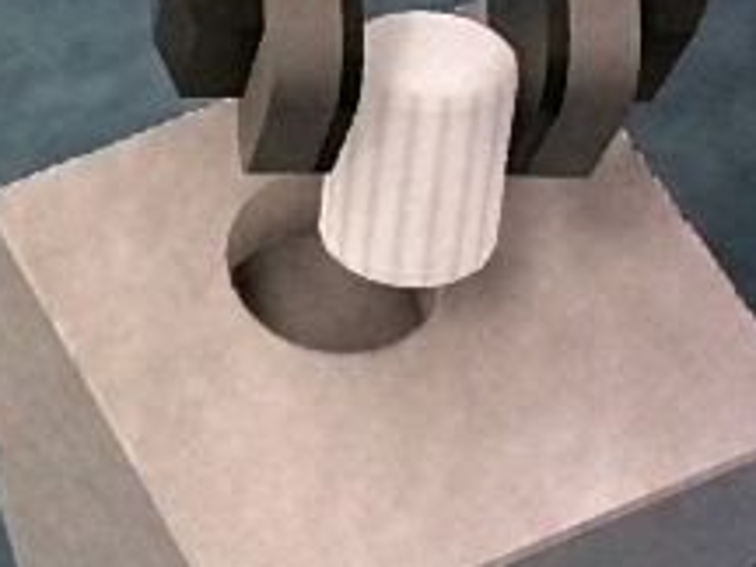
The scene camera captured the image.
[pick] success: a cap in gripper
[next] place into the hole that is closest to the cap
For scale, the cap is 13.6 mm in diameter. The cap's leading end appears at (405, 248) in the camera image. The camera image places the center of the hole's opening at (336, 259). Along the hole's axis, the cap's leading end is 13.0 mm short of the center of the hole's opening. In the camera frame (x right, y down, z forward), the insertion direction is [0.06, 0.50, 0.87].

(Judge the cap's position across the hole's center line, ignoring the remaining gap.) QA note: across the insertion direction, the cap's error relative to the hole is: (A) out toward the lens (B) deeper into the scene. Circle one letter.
A
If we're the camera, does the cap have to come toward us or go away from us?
away from us
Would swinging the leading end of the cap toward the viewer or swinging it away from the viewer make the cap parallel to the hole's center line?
away
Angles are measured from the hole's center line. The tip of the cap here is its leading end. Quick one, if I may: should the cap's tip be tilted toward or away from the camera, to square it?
Away
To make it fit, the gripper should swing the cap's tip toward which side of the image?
Left
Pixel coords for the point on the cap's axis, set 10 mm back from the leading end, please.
(418, 140)
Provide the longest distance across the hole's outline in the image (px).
222
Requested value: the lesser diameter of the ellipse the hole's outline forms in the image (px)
183
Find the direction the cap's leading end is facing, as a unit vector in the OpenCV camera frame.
[0.03, 0.83, 0.55]
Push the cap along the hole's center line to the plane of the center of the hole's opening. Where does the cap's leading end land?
(382, 330)
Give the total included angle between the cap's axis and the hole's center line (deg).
27
